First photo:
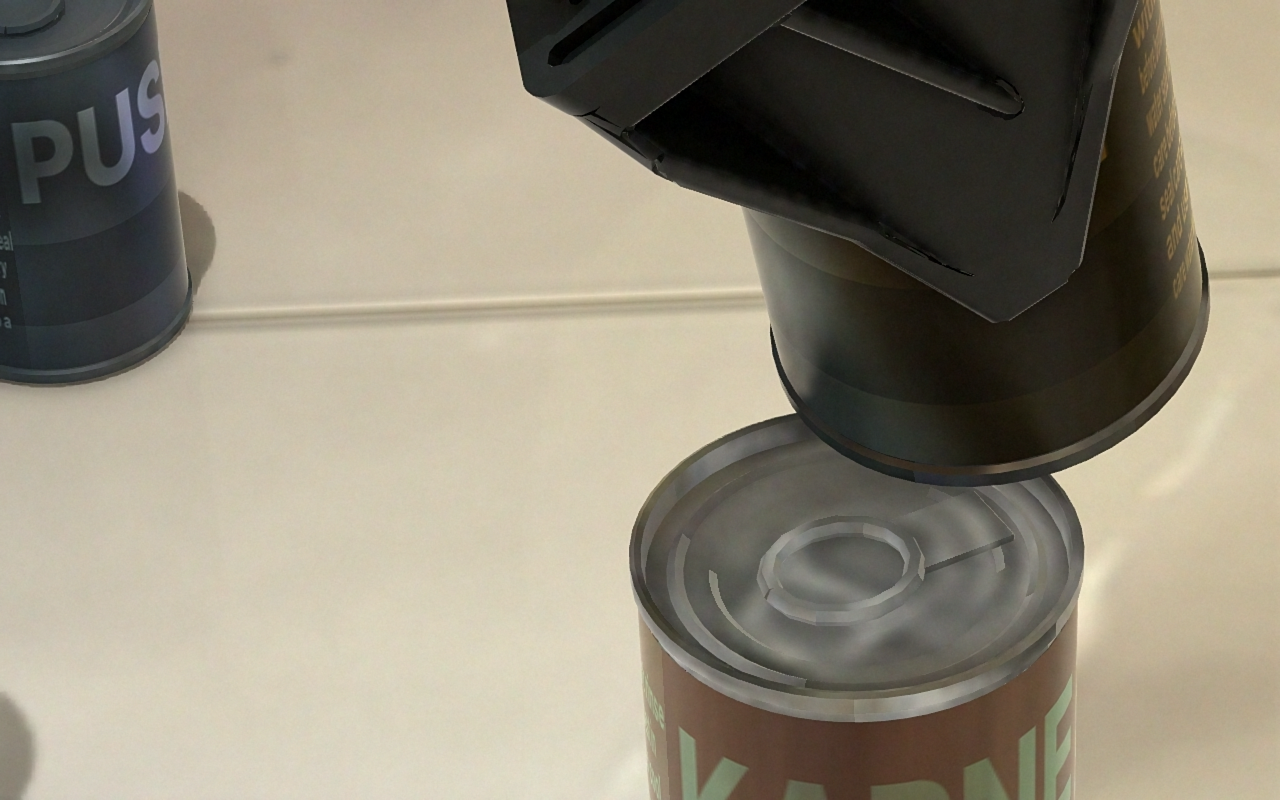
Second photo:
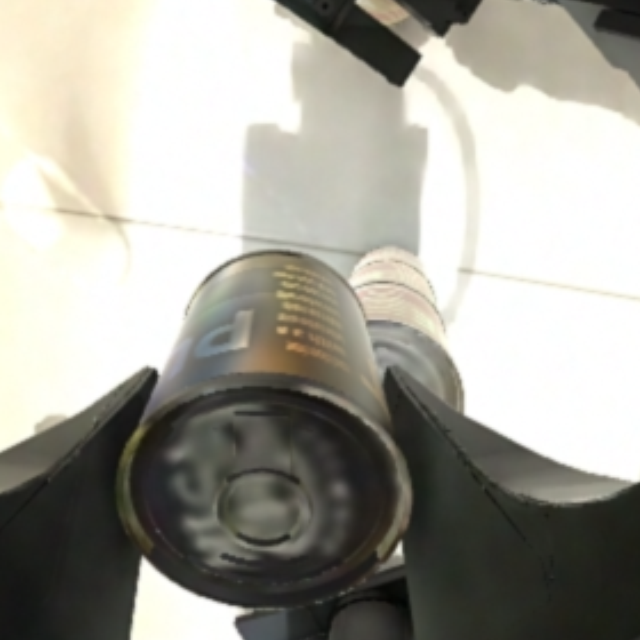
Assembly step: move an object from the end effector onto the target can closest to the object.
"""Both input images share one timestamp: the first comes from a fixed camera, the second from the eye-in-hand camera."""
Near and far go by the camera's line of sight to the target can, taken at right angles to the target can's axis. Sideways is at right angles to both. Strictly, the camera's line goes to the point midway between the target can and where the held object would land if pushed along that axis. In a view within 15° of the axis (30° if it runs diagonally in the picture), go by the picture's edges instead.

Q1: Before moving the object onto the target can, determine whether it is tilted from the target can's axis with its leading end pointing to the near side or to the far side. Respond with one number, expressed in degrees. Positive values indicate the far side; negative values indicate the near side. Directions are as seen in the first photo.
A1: 11

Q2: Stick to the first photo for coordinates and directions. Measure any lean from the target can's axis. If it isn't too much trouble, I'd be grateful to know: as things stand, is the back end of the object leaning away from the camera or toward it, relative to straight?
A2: Toward

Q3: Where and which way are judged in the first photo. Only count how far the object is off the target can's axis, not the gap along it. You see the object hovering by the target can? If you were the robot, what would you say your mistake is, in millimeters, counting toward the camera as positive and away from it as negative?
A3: -33 mm

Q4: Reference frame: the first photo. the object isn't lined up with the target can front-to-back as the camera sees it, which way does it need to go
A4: forward, toward the camera
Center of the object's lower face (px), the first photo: (990, 317)
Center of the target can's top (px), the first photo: (856, 545)
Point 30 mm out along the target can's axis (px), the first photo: (852, 343)
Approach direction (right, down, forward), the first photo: [0.04, 0.79, 0.62]
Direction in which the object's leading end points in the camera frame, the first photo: [0.19, 0.64, 0.74]
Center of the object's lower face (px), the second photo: (275, 338)
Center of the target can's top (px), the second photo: (376, 406)
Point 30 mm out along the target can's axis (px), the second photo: (371, 444)
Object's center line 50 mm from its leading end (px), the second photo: (269, 429)
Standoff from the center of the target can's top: 8 mm
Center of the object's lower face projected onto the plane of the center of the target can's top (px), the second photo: (280, 332)
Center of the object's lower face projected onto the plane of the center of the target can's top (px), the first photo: (990, 371)
